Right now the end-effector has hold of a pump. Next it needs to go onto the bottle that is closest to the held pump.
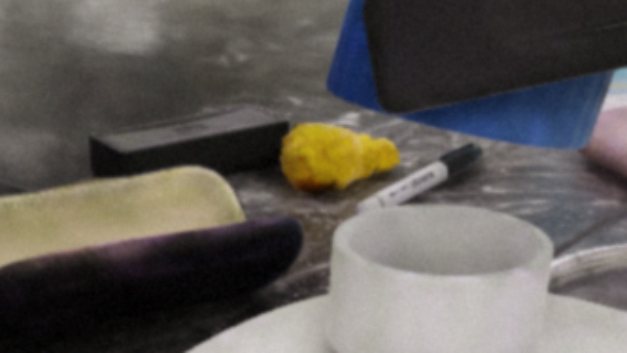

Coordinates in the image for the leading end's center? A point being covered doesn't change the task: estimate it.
(451, 117)

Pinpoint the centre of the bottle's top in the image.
(440, 238)

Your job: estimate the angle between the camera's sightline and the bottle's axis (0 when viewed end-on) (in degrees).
69 degrees

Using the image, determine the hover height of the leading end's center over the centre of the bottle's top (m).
0.016 m

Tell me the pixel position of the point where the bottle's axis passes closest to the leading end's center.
(453, 113)

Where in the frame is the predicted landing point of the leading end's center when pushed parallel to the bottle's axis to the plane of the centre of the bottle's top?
(438, 243)

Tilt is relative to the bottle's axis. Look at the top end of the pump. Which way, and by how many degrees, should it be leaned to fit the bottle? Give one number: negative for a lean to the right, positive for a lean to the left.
+11°

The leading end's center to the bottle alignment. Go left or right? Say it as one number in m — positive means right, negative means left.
0.000

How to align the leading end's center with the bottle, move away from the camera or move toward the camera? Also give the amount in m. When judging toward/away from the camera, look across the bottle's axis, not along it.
away, 0.002 m

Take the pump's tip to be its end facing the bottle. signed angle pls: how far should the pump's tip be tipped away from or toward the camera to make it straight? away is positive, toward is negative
+9°
